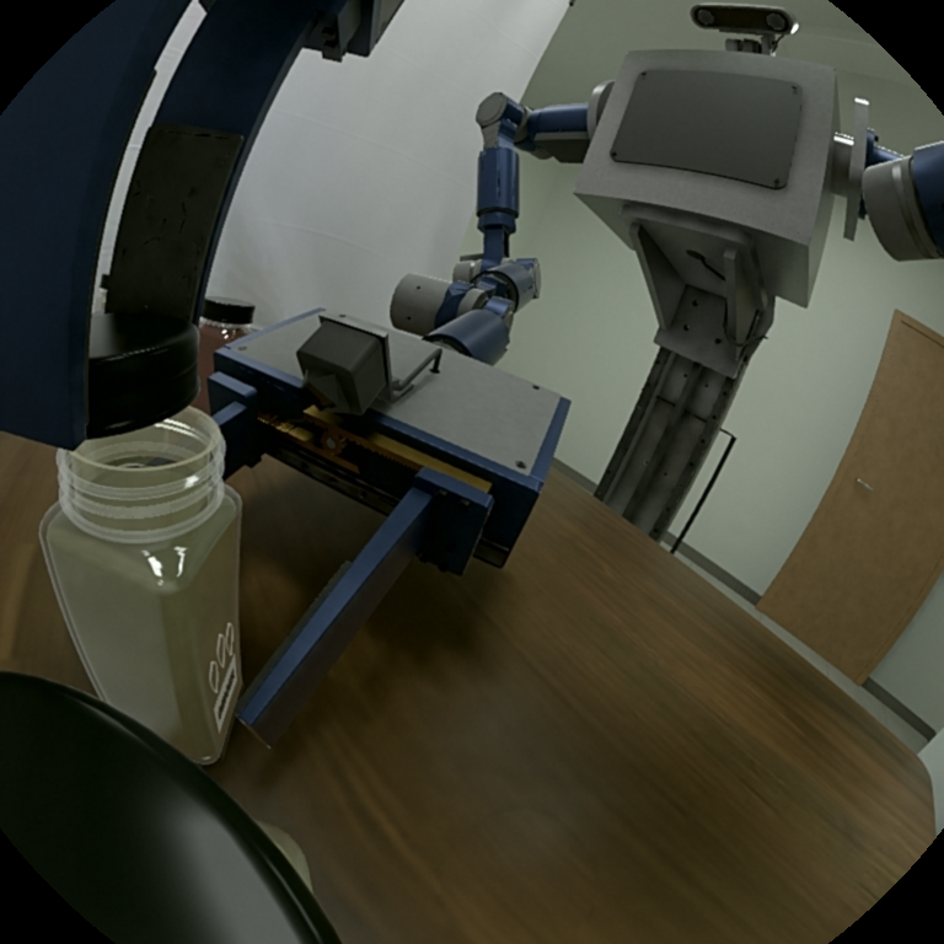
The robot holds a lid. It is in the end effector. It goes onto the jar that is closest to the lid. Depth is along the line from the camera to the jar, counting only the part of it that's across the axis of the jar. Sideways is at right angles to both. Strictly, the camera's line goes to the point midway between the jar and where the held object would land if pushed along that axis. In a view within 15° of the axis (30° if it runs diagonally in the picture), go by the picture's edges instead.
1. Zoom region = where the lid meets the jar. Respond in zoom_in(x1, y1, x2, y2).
zoom_in(0, 230, 360, 590)
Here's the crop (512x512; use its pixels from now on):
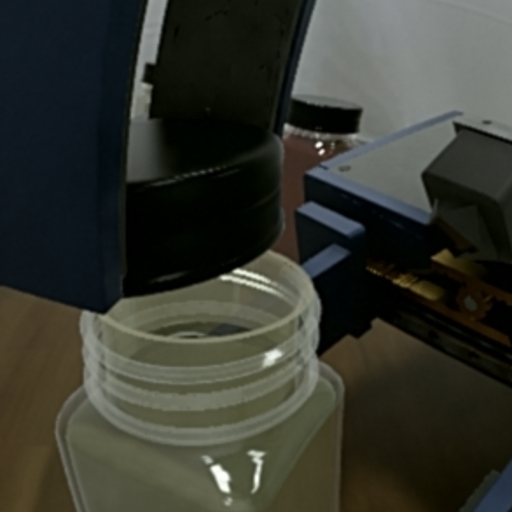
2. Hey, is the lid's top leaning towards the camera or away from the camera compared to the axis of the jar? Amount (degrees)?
1° towards
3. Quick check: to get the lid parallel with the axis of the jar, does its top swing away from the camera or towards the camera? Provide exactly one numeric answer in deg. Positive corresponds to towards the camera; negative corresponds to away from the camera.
-1
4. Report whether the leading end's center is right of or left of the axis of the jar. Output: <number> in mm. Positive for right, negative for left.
-7.6
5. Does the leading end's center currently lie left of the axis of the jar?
Yes
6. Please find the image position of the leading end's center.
(152, 233)
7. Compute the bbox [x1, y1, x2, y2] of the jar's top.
[84, 237, 314, 344]
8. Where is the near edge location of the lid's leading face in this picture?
(145, 298)
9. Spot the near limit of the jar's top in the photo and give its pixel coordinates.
(206, 344)
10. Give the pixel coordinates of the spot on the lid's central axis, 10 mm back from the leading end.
(150, 163)
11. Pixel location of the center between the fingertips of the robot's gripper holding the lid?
(136, 196)
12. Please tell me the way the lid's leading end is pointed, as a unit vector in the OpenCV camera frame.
[-0.27, 0.86, 0.44]
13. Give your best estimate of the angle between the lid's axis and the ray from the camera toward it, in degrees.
70
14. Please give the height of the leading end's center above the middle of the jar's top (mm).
5.4
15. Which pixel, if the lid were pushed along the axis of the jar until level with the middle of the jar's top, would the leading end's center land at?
(152, 269)
